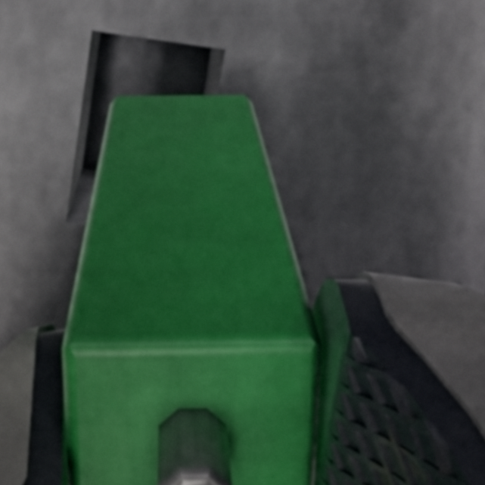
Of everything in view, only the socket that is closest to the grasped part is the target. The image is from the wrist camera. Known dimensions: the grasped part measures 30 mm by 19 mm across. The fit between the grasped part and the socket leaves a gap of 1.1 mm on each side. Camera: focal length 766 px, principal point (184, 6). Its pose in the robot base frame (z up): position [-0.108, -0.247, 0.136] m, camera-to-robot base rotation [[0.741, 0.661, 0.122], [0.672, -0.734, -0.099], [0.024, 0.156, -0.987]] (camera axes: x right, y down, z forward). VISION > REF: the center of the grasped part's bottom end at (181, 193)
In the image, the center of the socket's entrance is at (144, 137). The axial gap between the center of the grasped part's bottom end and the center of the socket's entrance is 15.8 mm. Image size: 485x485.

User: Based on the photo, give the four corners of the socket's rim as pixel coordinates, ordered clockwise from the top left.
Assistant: (90, 29), (226, 48), (194, 240), (64, 223)

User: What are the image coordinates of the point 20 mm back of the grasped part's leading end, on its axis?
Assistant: (184, 278)

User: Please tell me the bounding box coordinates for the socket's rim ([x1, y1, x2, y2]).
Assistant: [64, 29, 226, 240]

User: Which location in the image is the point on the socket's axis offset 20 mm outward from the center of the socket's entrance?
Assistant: (139, 186)

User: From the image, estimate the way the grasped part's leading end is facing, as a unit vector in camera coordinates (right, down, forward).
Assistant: [-0.02, -0.25, 0.97]

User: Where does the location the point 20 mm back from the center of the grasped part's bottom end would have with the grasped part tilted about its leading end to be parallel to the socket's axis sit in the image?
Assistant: (184, 263)

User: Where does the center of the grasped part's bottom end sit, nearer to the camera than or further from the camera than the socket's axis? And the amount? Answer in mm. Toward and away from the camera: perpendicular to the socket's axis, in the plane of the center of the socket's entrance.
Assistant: 2.7 mm further

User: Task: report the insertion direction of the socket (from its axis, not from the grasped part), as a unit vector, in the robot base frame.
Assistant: [0.00, 0.00, -1.00]

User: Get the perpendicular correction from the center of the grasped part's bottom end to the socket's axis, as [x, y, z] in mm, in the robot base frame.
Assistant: [-6.0, -1.7, 0.0]

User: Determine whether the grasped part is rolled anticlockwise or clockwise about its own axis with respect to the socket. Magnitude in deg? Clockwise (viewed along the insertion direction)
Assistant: 8.7 deg anticlockwise

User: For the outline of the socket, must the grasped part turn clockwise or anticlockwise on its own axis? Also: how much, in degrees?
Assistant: 8.7 deg clockwise

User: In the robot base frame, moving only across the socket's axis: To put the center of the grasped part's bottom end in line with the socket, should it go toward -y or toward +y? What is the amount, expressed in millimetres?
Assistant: 1.7 mm -y

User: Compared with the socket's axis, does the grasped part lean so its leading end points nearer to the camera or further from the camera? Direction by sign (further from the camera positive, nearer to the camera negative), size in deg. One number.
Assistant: -5.4

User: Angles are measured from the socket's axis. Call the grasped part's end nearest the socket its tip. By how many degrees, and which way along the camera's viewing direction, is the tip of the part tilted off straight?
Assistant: 5.4° toward the camera

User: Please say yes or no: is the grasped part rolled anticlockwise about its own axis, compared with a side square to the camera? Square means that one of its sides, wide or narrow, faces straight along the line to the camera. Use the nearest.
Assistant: no
